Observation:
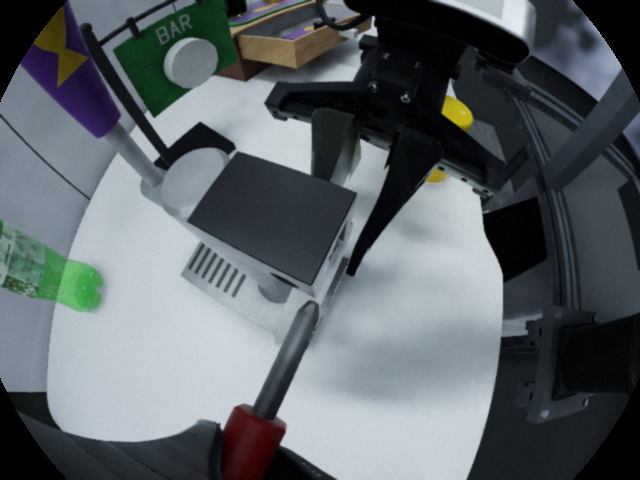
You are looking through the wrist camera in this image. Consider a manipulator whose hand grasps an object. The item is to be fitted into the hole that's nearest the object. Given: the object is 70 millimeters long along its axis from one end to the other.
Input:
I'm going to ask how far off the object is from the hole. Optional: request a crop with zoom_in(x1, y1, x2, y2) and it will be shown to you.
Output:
zoom_in(240, 250, 390, 400)
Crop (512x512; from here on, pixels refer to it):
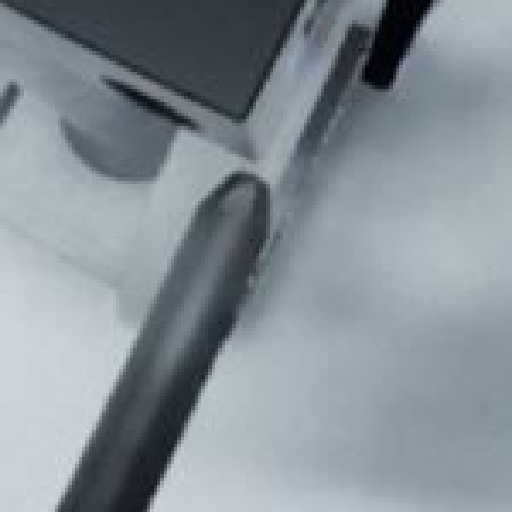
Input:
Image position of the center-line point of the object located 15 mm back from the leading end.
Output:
[177, 347]
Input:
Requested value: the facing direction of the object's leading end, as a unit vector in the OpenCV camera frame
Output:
[0.37, -0.78, 0.50]
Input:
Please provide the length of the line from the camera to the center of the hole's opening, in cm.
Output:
6.5 cm
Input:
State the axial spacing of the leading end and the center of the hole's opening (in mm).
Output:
1.7
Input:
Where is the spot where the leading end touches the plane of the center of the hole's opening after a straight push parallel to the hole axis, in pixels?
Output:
[262, 160]
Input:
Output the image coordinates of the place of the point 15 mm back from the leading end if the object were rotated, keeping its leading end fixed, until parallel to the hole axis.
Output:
[170, 342]
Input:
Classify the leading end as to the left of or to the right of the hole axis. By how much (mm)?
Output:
9.8 mm right
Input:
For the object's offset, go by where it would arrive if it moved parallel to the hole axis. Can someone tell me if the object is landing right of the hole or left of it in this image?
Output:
It's landing right of it.
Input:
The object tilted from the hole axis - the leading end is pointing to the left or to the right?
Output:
Left
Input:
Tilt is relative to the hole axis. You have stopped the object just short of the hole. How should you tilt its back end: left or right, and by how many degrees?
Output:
Left, 2°
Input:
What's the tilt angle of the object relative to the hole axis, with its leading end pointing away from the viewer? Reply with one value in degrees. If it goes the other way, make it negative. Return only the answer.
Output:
+11
